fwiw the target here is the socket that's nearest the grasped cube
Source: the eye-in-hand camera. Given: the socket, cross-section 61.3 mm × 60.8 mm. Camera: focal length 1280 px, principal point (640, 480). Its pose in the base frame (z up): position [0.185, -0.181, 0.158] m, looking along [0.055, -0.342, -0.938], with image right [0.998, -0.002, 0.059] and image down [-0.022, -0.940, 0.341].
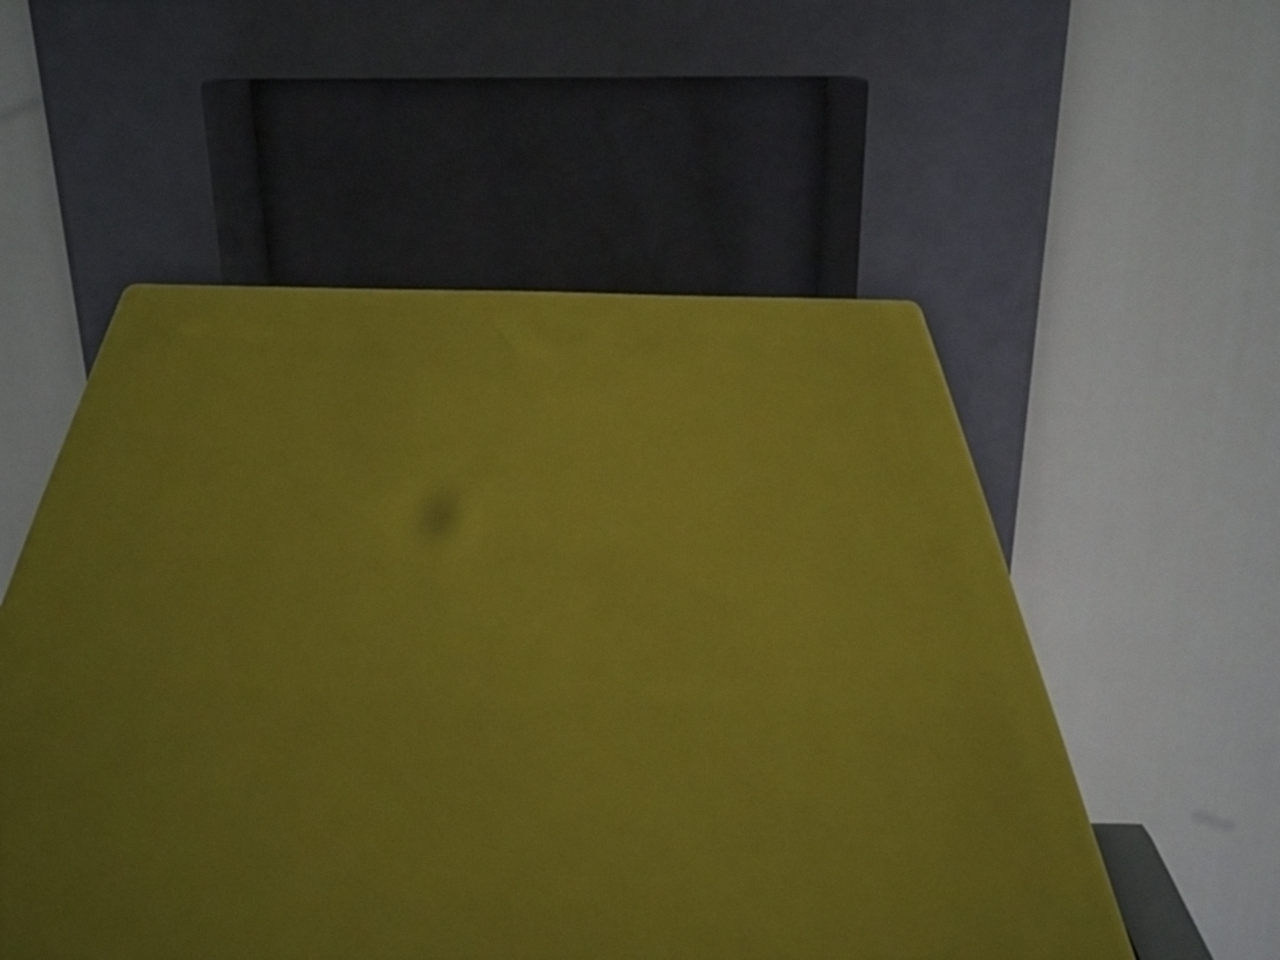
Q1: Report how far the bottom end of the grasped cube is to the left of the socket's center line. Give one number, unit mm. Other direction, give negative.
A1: 1
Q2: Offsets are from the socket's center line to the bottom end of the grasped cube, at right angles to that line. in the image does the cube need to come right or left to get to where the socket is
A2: right
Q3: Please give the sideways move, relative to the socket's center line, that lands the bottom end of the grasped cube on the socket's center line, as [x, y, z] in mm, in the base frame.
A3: [1.7, 9.8, 0.0]
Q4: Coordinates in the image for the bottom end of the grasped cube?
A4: (530, 552)
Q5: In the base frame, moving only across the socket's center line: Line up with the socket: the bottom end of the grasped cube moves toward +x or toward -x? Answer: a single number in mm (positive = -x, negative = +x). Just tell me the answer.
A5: -2
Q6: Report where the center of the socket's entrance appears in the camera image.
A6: (548, 400)
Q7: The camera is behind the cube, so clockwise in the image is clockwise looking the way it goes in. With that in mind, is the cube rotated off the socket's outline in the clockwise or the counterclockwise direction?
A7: It's rotated off in the clockwise direction.
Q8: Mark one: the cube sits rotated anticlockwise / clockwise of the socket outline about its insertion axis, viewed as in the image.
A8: clockwise
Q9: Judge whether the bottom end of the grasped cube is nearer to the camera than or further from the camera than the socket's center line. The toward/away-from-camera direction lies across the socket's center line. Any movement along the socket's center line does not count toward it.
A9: Further
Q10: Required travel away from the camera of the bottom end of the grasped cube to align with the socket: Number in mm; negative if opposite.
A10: -10
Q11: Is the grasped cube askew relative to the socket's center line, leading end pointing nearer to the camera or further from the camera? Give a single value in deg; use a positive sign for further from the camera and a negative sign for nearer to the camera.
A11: -25
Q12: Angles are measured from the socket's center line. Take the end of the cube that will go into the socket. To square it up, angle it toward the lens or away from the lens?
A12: Away from the lens
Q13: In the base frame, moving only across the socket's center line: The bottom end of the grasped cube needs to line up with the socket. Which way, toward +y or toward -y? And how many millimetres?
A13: +y, 10 mm
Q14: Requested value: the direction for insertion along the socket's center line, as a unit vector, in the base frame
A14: [0.00, 0.00, -1.00]
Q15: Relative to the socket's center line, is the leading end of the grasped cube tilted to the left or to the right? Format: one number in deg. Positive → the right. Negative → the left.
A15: -1
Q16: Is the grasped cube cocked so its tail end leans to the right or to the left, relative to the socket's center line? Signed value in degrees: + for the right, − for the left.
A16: 1
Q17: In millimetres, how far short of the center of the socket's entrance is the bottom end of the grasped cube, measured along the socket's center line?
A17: 15 mm
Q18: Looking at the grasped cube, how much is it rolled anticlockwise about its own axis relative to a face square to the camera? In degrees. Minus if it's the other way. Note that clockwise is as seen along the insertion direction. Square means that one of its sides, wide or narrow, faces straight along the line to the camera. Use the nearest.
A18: 0
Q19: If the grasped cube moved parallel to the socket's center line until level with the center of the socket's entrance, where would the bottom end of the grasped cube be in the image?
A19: (533, 492)
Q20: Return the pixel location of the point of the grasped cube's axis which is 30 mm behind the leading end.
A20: (526, 856)
